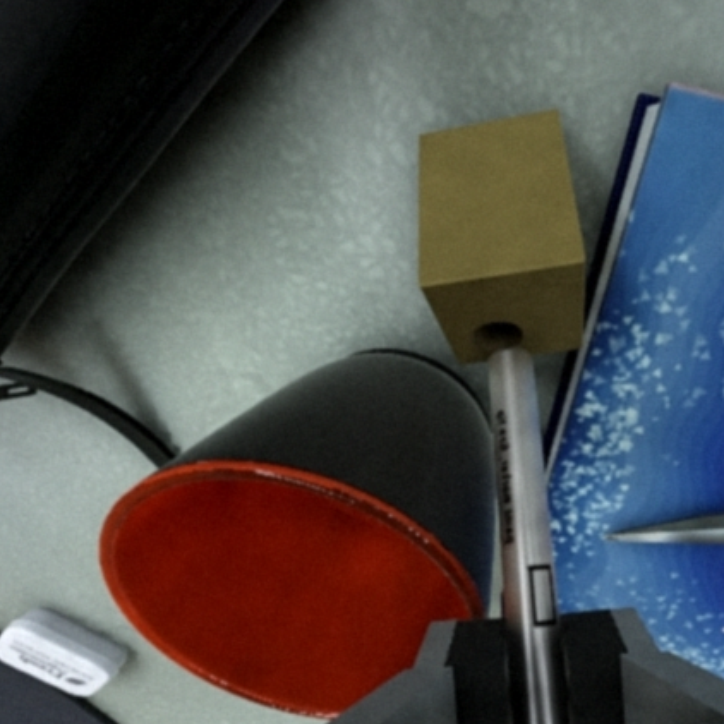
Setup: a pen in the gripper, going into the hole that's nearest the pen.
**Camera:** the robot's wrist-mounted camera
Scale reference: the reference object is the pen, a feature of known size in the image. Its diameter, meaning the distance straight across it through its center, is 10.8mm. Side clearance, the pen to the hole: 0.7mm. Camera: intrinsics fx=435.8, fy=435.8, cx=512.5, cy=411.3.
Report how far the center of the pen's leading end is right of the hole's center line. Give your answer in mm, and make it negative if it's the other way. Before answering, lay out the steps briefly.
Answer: Leading end at [510, 356], hole at [497, 337]
Gap along the axis ≈ 2.5 mm
Pushed straight in, it lands at [509, 348]
Its miss has a component of 10.6 px right
Scale that way ≈ 4.14 px/mm
Offset = 10.6 / 4.14 = 2.6 mm
=> 2.6

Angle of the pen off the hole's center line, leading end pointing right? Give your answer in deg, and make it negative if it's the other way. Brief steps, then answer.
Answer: Leading end at [510, 356]
50 mm back along its center line: [528, 573]
If it were straight, that would be at [529, 573]
The difference has a component of 0.4 px left
At about 4.98 px/mm, that's 0.4 / 4.98 = 0.1 mm
Its back end leans asin(0.1 / 50) = 0° that way
=> 0

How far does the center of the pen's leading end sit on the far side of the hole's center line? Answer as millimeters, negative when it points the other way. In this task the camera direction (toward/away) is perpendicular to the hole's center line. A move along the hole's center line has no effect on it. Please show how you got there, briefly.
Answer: Leading end at [510, 356], hole at [497, 337]
Gap along the axis ≈ 2.5 mm
Pushed straight in, it lands at [509, 348]
Its miss has a component of 12.0 px away from the camera
Scale that way ≈ 2.21 px/mm
Offset = 12.0 / 2.21 = 5.4 mm
=> 5.4

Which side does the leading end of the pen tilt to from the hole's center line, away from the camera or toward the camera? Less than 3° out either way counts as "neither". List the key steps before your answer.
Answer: If it were straight, the pen would be seen about 60° from end-on
It's seen about 60° from end-on
Its back end leans 60 - 60 = 0°
=> neither

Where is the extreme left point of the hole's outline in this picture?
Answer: [471, 339]

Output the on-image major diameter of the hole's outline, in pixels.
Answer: 52 px

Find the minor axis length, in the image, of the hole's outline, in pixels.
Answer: 28 px

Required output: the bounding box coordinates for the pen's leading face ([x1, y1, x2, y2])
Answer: [488, 345, 531, 367]

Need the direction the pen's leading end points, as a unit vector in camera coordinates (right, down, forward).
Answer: [-0.08, -0.92, 0.39]
